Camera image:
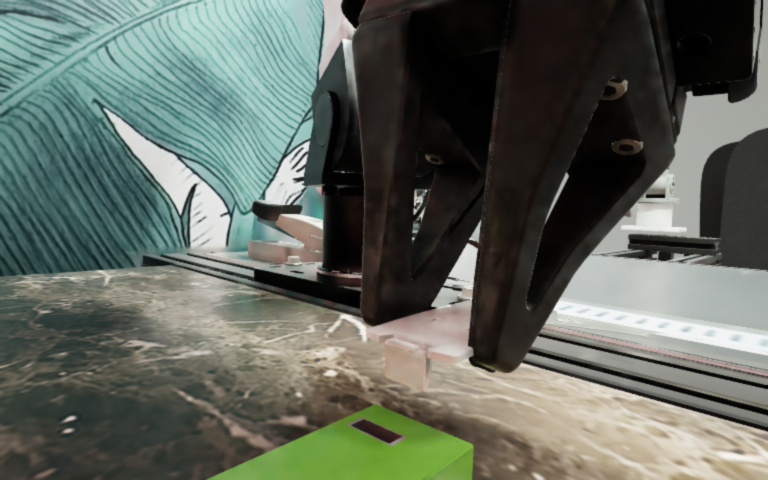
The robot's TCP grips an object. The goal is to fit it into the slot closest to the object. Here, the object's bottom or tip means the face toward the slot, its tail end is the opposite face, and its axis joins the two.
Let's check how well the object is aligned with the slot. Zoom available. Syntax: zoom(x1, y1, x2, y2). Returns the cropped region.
zoom(300, 290, 480, 470)
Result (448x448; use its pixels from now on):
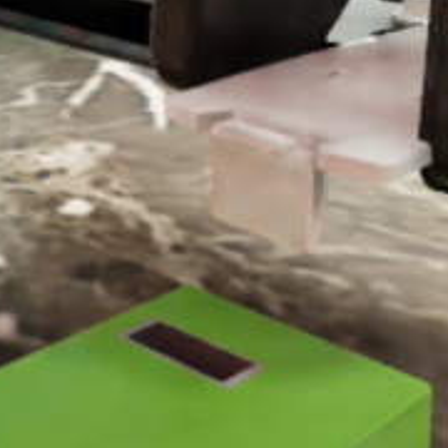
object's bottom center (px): (263, 234)
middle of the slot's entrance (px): (189, 350)
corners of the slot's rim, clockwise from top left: (126, 336), (159, 321), (255, 364), (222, 382)
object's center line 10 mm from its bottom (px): (269, 122)
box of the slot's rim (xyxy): [126, 321, 255, 382]
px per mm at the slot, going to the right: 11.3
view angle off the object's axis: 67°
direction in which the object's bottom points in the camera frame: [-0.05, 0.99, 0.09]
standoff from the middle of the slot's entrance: 11 mm
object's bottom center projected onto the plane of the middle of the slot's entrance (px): (258, 356)
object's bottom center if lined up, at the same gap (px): (193, 228)
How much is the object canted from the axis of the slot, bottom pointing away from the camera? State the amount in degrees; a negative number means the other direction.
1
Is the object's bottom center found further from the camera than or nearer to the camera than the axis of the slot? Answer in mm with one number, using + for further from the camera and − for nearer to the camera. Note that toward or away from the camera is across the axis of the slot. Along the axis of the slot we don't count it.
0
